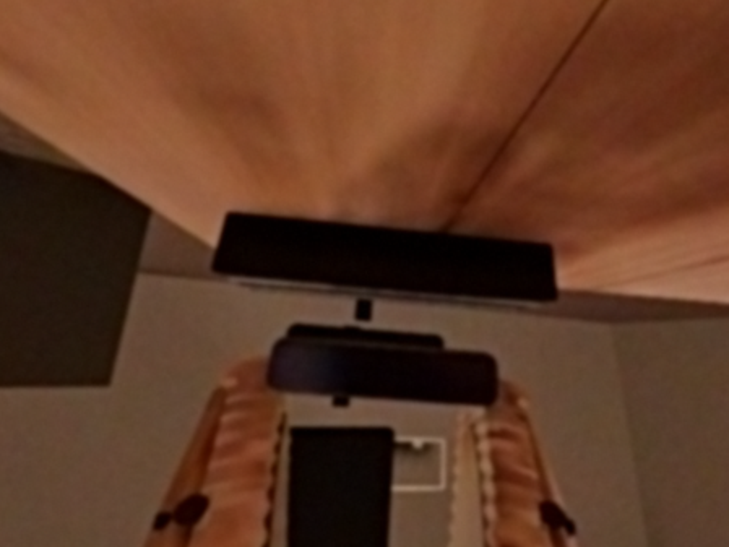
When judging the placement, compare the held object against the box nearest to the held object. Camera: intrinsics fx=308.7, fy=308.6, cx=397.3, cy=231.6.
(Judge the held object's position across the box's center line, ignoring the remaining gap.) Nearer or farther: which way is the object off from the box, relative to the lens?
Nearer
